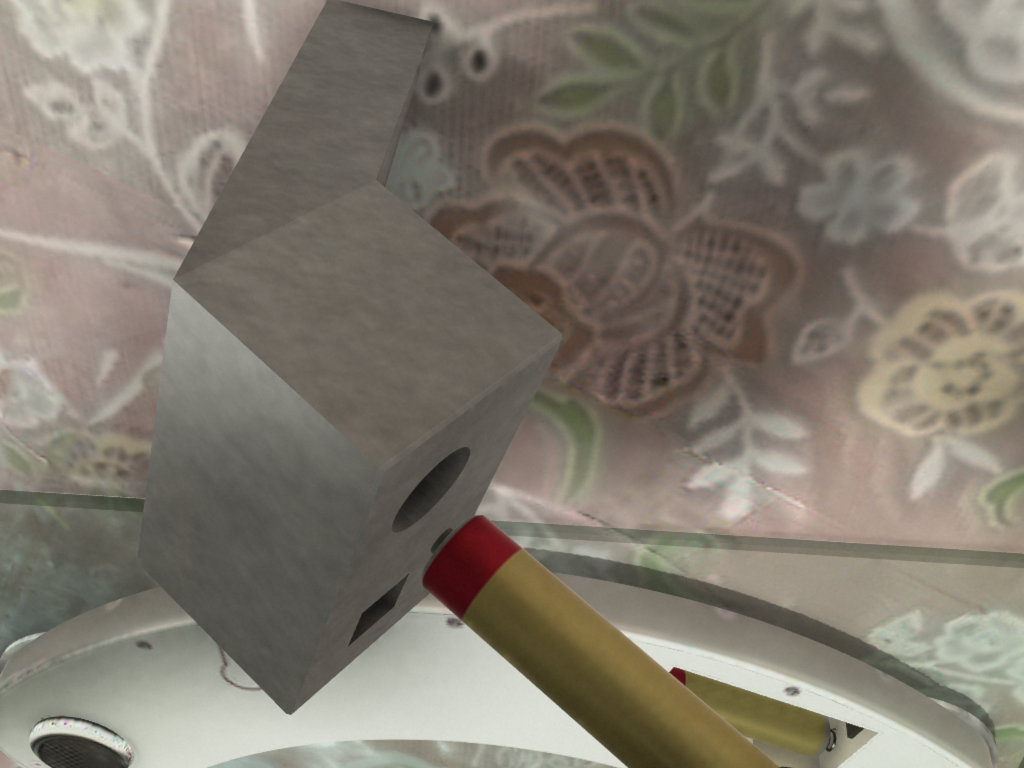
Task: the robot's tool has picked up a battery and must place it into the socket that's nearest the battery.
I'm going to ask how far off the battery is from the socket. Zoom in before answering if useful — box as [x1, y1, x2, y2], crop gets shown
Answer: [230, 278, 720, 768]
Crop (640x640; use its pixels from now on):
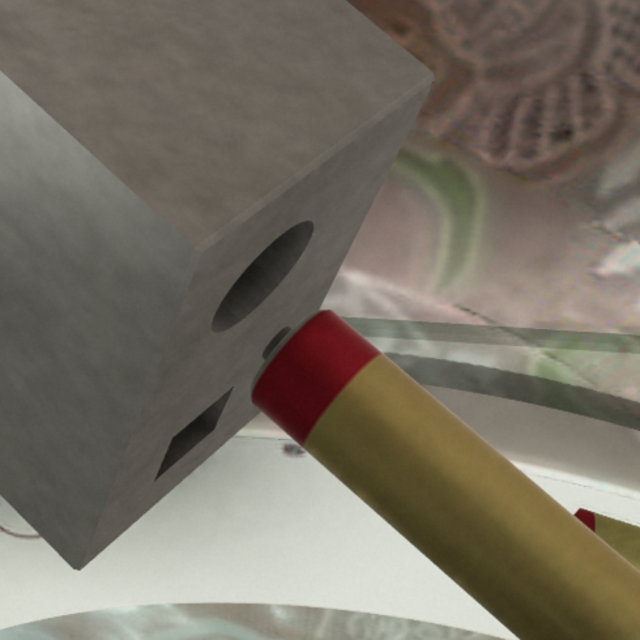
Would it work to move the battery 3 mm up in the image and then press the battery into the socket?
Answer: Yes. It's already straight, so go ahead.
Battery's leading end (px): [275, 341]
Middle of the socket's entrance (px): [263, 276]
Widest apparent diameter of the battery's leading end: 112 px
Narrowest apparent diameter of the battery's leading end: 22 px
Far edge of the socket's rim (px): [275, 288]
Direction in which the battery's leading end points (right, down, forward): [-0.76, -0.61, 0.24]
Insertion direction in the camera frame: [-0.74, -0.63, 0.25]
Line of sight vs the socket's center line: 76°
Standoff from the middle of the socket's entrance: 5 mm
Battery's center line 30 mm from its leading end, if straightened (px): [546, 590]
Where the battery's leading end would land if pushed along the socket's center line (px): [236, 305]
